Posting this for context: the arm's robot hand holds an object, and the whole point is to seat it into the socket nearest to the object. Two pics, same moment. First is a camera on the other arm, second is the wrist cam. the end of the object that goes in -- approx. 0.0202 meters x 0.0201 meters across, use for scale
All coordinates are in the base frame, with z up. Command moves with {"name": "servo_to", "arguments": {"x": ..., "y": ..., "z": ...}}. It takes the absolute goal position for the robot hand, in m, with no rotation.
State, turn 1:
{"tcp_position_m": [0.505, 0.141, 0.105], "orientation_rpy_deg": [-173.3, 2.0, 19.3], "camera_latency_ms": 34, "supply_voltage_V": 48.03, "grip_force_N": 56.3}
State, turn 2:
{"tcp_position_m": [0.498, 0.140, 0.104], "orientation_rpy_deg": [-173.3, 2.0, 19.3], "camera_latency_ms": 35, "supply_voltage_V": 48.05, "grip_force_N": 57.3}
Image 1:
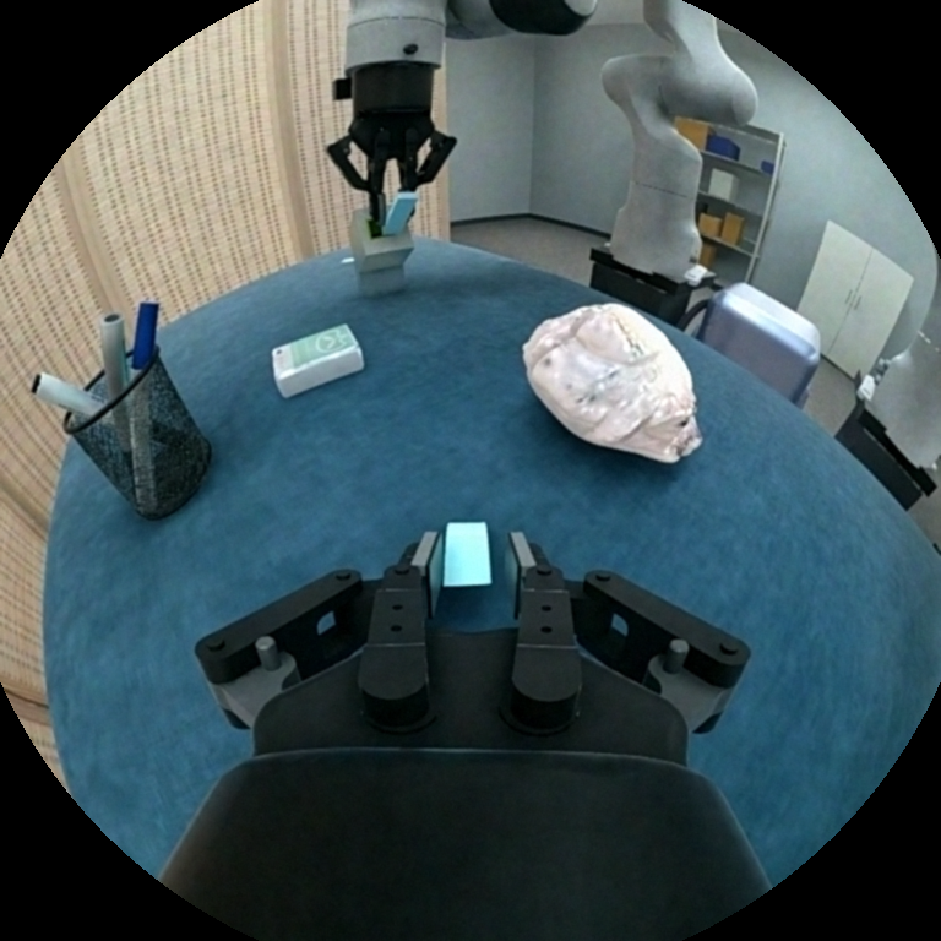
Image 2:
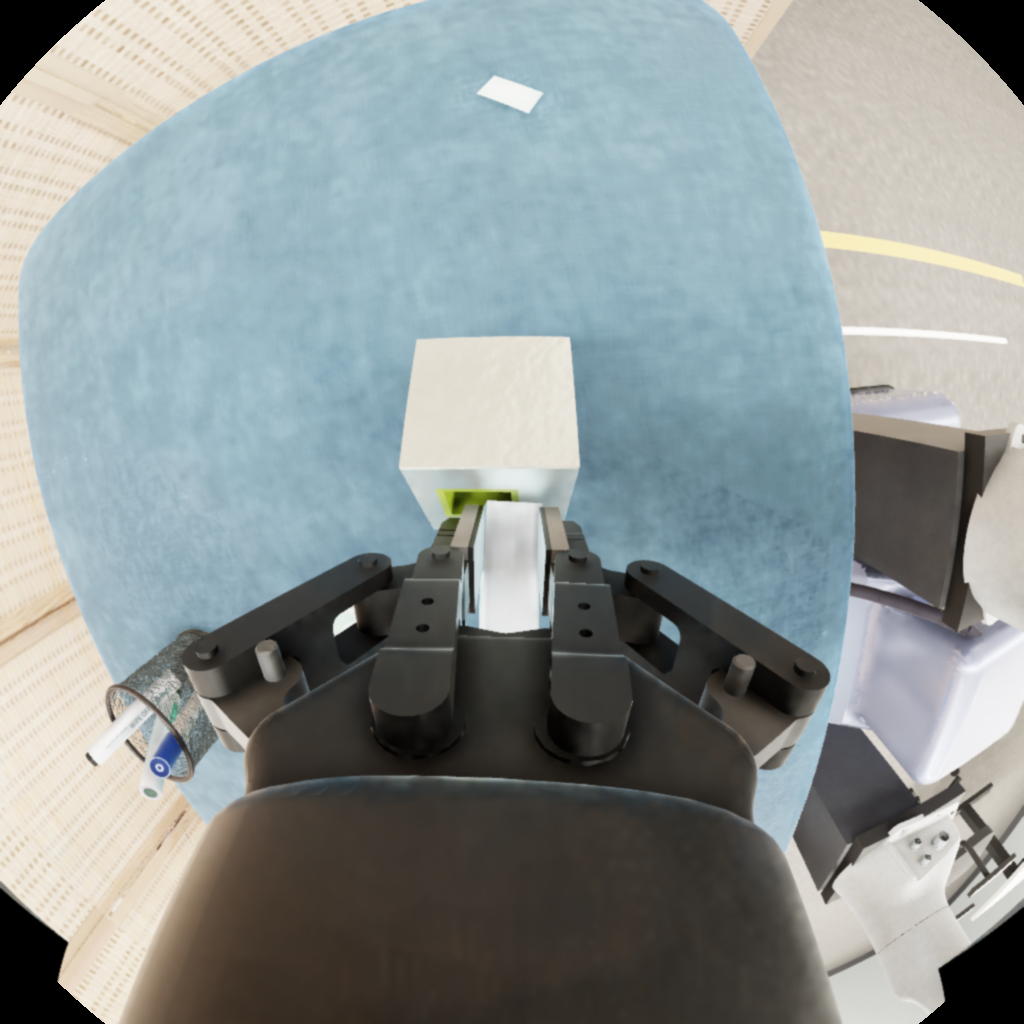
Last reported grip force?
57.3 N
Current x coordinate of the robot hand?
0.498 m
